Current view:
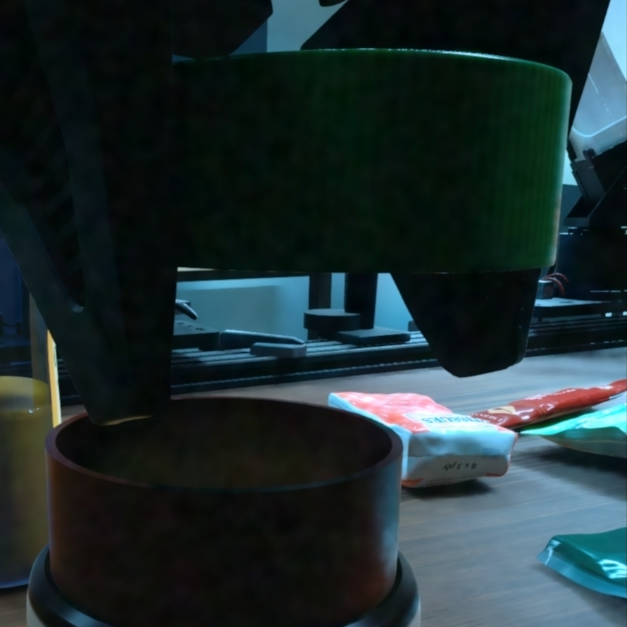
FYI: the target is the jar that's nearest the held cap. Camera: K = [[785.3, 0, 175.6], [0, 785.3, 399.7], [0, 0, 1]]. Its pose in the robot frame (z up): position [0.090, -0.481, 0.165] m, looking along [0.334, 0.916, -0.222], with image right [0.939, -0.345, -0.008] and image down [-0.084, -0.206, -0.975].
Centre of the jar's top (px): [221, 433]
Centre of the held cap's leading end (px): [314, 257]
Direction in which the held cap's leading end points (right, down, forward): [-0.01, 0.97, 0.23]
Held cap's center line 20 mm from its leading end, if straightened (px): [318, 122]
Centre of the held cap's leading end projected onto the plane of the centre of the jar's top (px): [309, 439]
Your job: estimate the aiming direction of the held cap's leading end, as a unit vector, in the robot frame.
[-0.01, 0.01, -1.00]
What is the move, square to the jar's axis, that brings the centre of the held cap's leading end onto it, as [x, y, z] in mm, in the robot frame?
[-12.1, 8.3, 0.0]
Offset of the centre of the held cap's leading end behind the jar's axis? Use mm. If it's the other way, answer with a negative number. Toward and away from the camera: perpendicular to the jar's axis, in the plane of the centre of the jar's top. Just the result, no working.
-2
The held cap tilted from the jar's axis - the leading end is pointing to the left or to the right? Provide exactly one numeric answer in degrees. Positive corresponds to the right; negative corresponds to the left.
-1
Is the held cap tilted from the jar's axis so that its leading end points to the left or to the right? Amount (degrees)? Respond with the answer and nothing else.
Left, 1°
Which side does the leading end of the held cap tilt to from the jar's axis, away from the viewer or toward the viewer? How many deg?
0°
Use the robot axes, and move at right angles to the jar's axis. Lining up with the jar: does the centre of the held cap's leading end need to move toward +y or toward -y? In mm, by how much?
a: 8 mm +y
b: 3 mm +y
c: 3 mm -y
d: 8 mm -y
a
